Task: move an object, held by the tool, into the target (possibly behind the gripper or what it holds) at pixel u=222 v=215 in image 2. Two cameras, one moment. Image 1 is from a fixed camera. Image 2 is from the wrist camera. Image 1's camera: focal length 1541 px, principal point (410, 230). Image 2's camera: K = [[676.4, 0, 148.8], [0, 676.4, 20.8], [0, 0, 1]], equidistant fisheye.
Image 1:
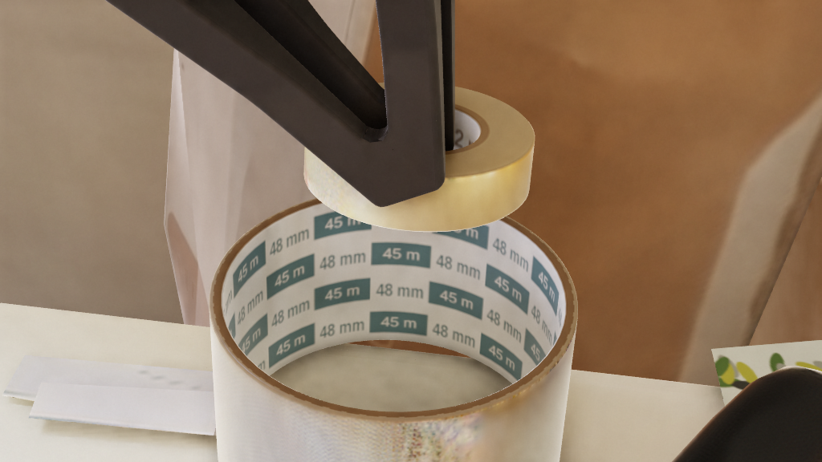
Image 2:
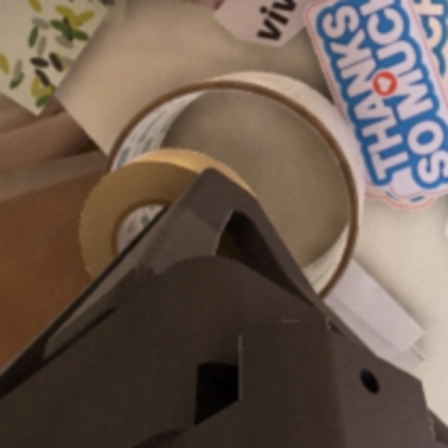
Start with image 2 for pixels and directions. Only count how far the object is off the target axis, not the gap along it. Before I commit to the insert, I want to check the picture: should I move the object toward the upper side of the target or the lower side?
Move it toward the lower side in the picture.
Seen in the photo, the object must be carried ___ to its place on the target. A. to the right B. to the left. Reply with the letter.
A
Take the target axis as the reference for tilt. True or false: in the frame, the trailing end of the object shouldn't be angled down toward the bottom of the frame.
True
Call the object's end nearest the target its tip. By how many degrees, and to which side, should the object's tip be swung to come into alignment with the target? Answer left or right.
6 degrees, left
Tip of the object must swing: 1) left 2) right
1
